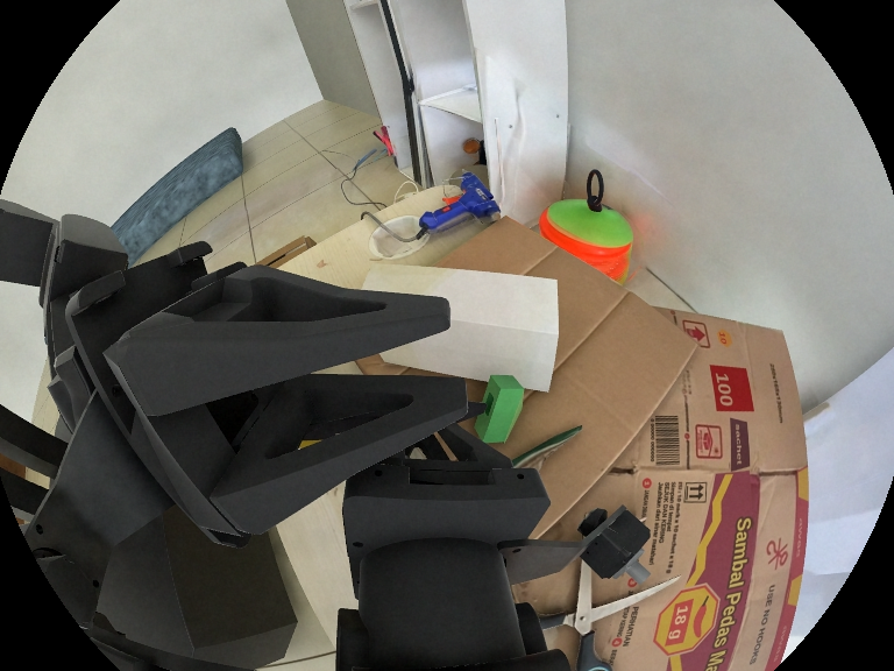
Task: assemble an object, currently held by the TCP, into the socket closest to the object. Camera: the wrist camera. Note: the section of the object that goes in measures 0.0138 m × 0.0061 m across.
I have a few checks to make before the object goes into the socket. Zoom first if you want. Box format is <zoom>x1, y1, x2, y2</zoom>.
<zoom>430, 330, 550, 450</zoom>
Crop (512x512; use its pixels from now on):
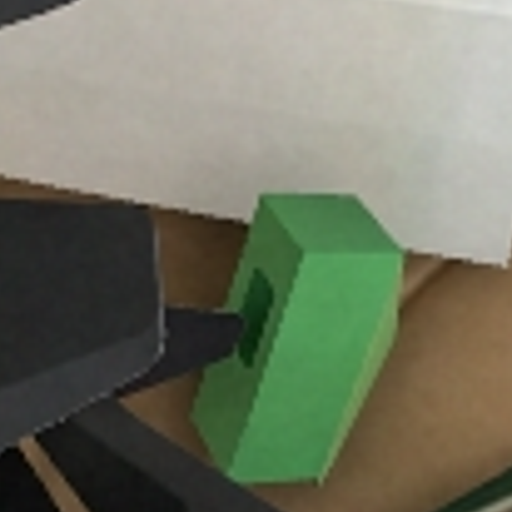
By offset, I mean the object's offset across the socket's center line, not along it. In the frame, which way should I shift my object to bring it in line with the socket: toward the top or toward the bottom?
top
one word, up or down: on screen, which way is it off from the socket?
down
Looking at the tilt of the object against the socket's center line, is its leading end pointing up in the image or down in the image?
Up
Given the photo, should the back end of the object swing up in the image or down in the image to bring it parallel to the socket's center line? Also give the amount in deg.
Up, 7°
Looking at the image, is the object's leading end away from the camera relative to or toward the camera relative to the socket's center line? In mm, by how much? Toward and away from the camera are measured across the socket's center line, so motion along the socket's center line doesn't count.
Toward, 4.3 mm
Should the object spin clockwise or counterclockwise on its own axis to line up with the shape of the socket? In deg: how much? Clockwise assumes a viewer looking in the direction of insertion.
Counterclockwise, 11°
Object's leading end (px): [239, 334]
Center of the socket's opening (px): [252, 318]
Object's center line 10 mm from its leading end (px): [183, 342]
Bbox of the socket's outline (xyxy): [230, 262, 276, 372]
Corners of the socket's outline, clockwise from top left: [256, 262], [276, 291], [249, 372], [230, 342]
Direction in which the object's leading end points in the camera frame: [0.91, -0.02, 0.40]
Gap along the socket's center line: 4.7 mm
